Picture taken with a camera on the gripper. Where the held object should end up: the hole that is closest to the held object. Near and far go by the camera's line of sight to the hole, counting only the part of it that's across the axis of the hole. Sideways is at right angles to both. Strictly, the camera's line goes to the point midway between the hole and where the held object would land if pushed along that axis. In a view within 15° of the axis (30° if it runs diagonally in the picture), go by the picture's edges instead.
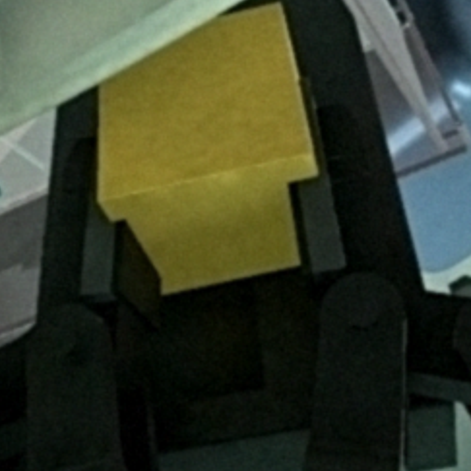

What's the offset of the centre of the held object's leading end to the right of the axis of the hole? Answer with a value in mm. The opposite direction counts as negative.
23.3

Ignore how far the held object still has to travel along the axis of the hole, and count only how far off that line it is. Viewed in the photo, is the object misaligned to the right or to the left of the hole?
Right

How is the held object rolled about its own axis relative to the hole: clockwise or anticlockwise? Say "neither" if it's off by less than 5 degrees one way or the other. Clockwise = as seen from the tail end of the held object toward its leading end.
neither

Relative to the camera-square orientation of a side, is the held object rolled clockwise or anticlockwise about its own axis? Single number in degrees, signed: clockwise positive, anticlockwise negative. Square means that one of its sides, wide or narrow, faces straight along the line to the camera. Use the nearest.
13

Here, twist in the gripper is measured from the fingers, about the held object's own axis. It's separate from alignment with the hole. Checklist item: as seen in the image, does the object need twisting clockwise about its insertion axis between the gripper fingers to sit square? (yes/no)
Yes

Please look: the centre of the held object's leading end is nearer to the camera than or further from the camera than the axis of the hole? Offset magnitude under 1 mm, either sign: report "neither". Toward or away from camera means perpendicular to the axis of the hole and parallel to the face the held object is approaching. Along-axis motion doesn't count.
Further
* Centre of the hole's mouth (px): (161, 307)
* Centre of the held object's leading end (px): (238, 198)
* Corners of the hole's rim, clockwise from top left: (75, 239), (246, 206), (265, 387), (63, 423)
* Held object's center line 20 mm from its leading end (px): (216, 143)
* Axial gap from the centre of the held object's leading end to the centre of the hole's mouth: 2.5 mm
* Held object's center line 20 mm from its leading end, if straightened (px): (216, 143)
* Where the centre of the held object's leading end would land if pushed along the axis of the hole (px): (241, 204)
